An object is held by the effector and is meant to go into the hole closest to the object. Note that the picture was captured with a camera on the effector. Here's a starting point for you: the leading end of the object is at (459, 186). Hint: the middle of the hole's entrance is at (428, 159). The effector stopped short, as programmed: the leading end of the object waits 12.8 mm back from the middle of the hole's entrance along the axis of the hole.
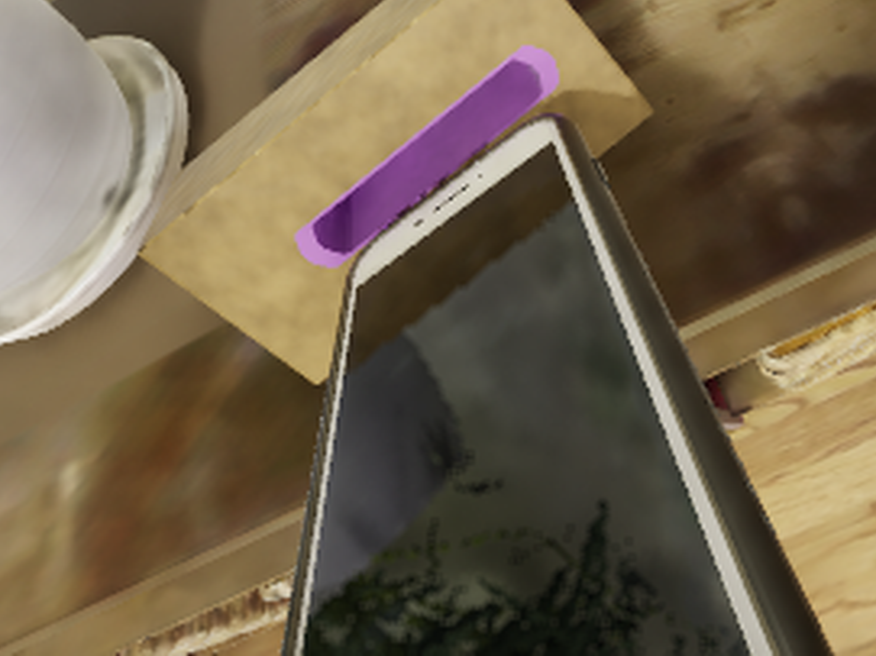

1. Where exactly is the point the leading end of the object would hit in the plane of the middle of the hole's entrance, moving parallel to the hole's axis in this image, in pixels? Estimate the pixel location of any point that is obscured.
(454, 162)
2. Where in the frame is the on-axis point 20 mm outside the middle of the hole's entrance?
(434, 196)
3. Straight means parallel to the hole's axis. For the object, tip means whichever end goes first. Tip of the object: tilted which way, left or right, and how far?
4° to the right
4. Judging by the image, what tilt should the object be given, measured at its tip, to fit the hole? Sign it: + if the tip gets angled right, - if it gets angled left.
-4°
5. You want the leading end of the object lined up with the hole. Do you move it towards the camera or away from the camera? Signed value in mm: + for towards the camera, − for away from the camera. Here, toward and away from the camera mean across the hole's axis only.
+3.0
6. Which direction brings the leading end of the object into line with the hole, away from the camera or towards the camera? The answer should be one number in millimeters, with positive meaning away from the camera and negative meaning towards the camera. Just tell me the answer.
-3.0
